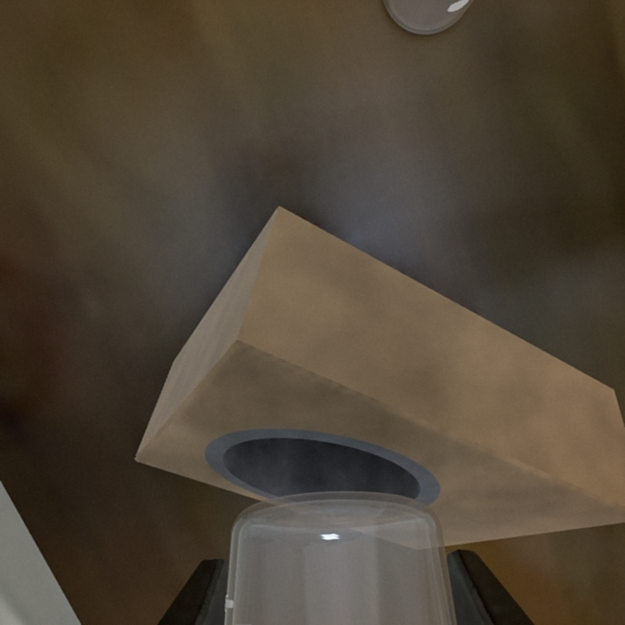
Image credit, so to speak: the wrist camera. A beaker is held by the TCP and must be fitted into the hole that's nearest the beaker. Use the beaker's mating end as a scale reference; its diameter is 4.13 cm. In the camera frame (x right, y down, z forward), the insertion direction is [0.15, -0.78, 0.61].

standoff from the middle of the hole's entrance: 5.7 mm
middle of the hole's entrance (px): [319, 479]
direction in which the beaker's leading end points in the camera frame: [-0.02, -0.83, 0.55]
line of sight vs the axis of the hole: 73°
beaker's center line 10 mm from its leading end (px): [336, 564]
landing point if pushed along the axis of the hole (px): [337, 481]
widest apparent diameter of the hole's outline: 199 px
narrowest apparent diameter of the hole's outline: 64 px
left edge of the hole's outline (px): [223, 463]
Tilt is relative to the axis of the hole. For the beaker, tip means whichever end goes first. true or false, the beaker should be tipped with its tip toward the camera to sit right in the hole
false
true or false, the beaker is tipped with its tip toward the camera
true
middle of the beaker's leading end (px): [334, 509]
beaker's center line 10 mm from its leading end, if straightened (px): [327, 563]
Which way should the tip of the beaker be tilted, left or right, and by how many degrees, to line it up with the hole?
Right, 10 degrees
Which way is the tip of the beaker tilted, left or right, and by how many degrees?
Left, 10 degrees
